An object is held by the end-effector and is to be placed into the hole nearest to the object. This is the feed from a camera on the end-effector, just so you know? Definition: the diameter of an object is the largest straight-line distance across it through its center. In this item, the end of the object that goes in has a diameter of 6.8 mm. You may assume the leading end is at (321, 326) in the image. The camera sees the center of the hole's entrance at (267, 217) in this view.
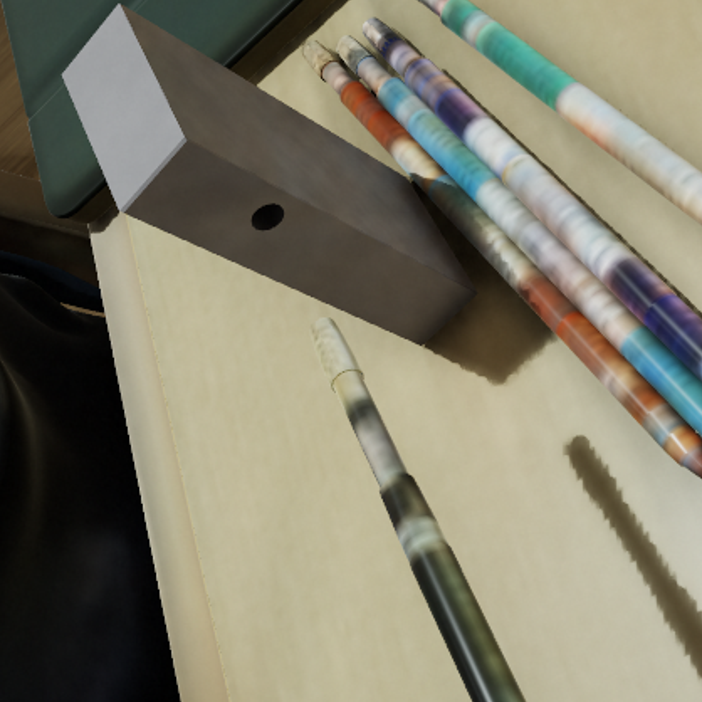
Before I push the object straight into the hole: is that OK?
No. Tilt the object's tail end 3 degrees to the far side, pivoting on its leading end. Move the object 2 mm to the near side. Then slide it straight in.
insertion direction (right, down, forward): [-0.39, -0.76, 0.52]
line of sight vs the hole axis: 47 degrees
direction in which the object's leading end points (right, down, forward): [-0.35, -0.74, 0.57]
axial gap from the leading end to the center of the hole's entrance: 30 mm
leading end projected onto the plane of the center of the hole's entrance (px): (269, 224)
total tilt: 3 degrees
